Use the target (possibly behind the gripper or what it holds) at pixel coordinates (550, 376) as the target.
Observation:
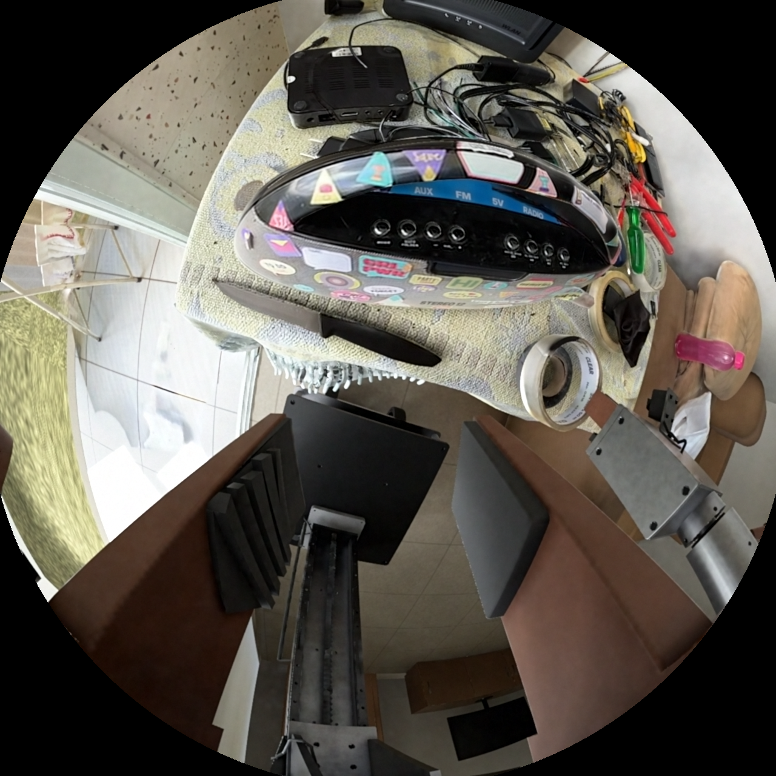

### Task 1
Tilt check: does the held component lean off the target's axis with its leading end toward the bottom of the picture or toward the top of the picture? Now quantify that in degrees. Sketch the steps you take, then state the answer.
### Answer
Leading end at (555, 378)
20 mm back along its center line: (568, 382)
If it were straight, that would be at (568, 383)
The difference has a component of 1.0 px toward the top of the picture
At about 1.02 px/mm, that's 1.0 / 1.02 = 1.0 mm
Its rear end leans asin(1.0 / 20) = 3° that way, so its leading end points toward the bottom of the picture
=> 3° down
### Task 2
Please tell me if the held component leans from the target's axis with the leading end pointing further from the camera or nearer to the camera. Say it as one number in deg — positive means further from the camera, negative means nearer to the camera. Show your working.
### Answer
Leading end at (555, 378)
20 mm back along its center line: (568, 382)
If it were straight, that would be at (568, 383)
The difference has a component of 0.3 px further from the camera
At about 0.69 px/mm, that's 0.3 / 0.69 = 0.4 mm
Its rear end leans asin(0.4 / 20) = 1° that way, so its leading end points nearer to the camera
=> -1
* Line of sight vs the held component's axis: 43°
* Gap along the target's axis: 8.2 mm
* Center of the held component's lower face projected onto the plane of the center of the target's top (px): (551, 377)
